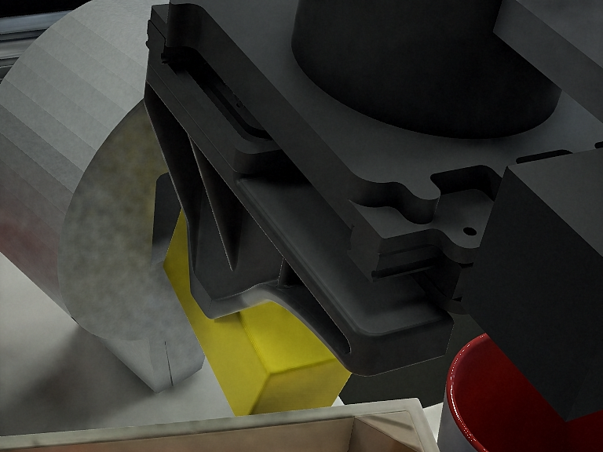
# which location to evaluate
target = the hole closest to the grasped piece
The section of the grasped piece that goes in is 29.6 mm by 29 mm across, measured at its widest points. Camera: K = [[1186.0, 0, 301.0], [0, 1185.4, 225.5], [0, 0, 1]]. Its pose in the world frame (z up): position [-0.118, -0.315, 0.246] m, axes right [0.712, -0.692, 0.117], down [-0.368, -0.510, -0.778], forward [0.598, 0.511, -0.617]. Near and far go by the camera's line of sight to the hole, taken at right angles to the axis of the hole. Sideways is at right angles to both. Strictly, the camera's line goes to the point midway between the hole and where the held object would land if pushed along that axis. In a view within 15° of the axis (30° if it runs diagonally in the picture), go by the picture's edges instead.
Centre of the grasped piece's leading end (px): [215, 226]
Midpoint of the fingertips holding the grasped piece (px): [255, 294]
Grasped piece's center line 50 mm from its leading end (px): [288, 362]
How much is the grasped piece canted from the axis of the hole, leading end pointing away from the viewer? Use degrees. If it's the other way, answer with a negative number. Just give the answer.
0.9
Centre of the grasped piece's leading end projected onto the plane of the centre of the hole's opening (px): [198, 213]
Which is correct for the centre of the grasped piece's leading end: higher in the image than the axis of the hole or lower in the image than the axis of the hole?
Lower
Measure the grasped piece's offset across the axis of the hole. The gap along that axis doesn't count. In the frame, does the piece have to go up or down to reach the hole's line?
It has to go up in the frame.
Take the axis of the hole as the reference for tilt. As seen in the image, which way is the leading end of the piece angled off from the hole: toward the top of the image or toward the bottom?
top
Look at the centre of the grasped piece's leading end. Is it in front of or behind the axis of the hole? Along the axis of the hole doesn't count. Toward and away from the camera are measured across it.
Behind
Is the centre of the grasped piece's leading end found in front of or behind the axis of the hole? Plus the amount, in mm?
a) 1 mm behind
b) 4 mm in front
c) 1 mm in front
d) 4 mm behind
d
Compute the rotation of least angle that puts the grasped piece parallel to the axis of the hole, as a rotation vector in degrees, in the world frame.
[-12, 0, 15]
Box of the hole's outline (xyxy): [150, 139, 245, 266]
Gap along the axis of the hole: 8 mm
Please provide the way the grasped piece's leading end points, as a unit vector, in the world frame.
[0.27, 0.94, 0.21]
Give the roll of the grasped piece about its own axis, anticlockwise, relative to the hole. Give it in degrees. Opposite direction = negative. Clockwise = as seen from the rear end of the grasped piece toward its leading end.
-2.0
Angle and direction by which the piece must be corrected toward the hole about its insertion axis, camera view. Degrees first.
2.0° counterclockwise
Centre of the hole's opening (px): [197, 203]
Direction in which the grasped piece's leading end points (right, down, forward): [-0.44, -0.74, 0.51]
